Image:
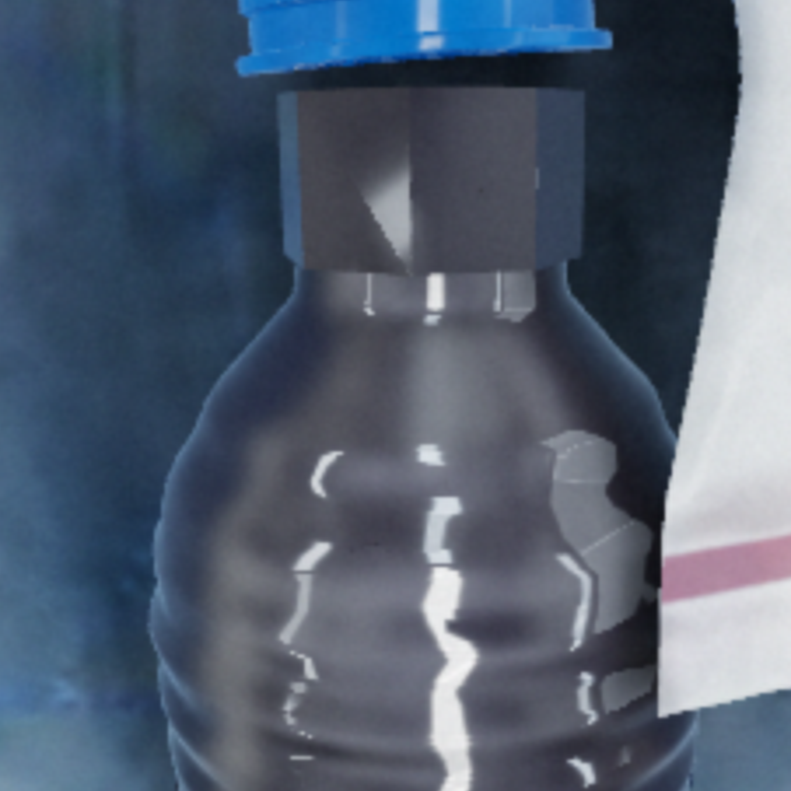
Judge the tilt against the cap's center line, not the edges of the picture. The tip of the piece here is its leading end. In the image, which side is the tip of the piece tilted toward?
Right
